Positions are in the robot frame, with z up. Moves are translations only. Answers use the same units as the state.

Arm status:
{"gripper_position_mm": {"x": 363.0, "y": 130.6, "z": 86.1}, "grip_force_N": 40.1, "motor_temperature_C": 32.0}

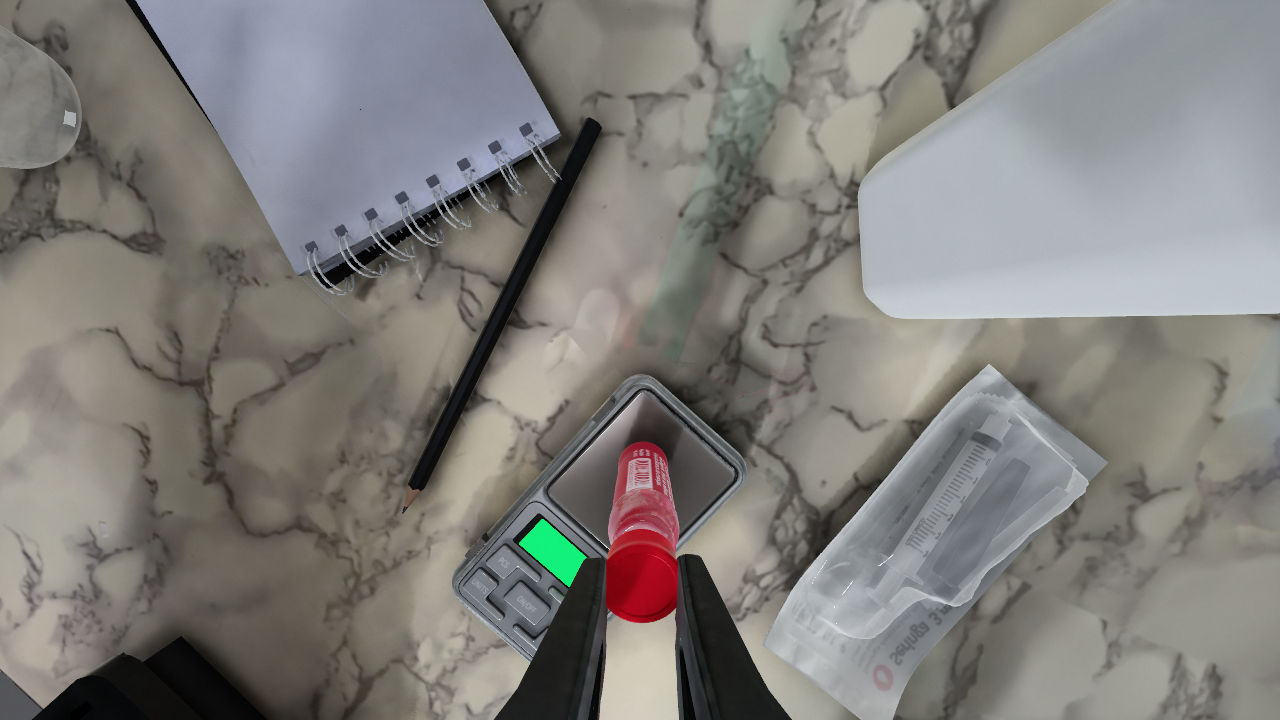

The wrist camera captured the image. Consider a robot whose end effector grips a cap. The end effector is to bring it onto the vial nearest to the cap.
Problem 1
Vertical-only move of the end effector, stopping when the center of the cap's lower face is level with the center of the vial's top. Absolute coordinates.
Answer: {"x": 363.0, "y": 130.6, "z": 82.2}
